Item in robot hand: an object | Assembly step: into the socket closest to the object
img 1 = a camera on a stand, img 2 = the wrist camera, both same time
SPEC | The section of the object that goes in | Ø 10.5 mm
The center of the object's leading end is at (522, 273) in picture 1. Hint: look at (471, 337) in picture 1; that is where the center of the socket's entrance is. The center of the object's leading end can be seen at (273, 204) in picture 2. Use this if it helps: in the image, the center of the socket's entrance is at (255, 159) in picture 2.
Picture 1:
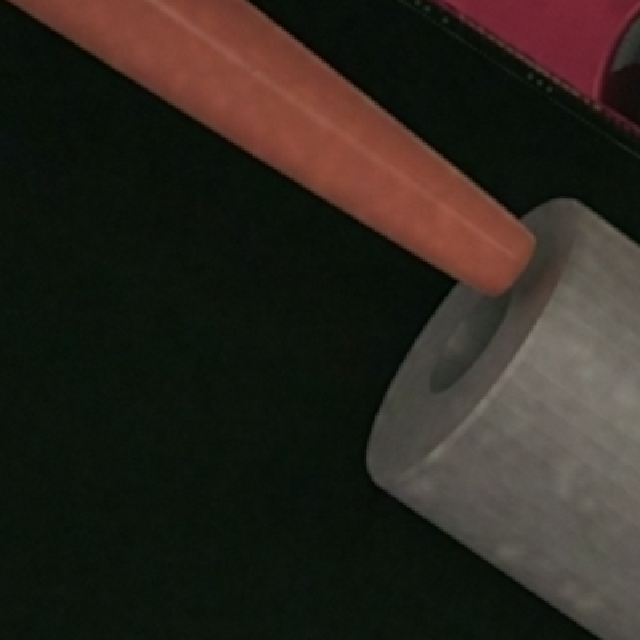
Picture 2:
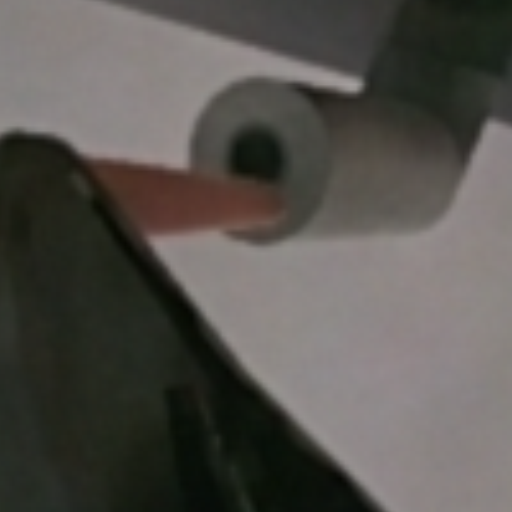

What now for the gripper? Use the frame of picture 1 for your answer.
Move the object 7 mm toward the bottom of the picture and 5 mm away from the viewer. Then slide it straight in.
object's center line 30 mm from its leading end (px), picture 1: (227, 63)
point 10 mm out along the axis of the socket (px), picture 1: (376, 270)
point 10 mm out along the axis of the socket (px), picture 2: (224, 158)
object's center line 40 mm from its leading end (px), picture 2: (125, 200)
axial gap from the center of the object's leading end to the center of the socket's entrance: 1 mm
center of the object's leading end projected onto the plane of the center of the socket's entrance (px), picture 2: (276, 204)
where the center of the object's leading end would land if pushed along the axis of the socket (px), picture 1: (531, 280)
